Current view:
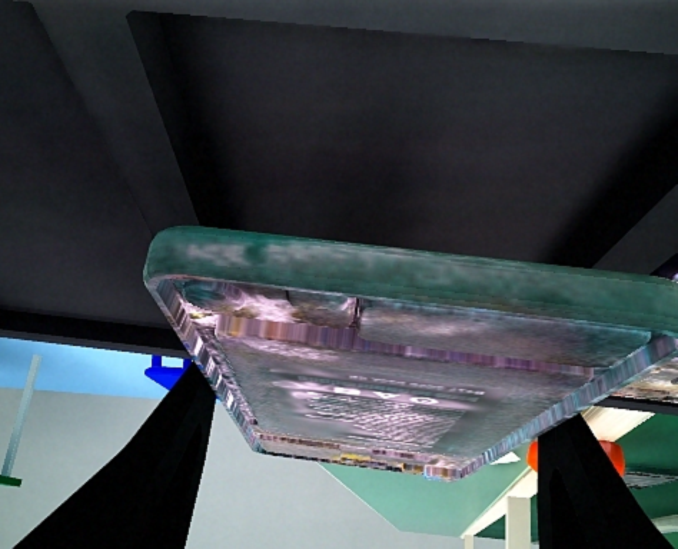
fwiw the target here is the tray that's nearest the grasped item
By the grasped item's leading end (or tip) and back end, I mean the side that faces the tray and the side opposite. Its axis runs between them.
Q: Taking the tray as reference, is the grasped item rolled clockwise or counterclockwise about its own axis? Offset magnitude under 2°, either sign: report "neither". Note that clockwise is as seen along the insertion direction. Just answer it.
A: neither

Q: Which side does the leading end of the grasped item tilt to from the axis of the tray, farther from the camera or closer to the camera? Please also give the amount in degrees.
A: 1° farther

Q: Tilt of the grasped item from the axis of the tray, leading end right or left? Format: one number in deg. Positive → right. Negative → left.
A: 1

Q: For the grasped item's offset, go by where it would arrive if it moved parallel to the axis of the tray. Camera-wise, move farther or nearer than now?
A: Nearer

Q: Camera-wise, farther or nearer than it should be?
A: Farther

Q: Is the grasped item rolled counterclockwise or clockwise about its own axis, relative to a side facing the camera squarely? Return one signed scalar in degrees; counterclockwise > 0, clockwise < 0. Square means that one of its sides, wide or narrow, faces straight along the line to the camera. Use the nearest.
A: -3

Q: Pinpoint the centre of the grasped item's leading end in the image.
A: [375, 392]

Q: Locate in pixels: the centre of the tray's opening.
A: [382, 283]

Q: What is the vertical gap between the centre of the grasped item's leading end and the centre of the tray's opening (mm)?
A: 26.6

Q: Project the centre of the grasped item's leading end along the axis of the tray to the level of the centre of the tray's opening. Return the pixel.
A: [382, 291]

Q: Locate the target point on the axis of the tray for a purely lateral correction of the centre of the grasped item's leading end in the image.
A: [375, 387]

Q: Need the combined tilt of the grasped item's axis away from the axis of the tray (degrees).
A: 2
